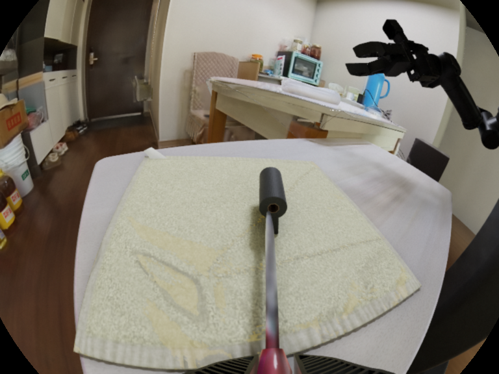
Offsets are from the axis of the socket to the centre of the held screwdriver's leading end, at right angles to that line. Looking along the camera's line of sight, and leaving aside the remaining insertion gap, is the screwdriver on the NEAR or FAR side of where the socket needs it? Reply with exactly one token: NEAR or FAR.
FAR
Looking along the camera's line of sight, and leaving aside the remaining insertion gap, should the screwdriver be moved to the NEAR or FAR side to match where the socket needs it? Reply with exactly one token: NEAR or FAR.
NEAR
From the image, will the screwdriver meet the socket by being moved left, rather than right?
No
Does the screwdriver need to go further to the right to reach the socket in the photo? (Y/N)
Y
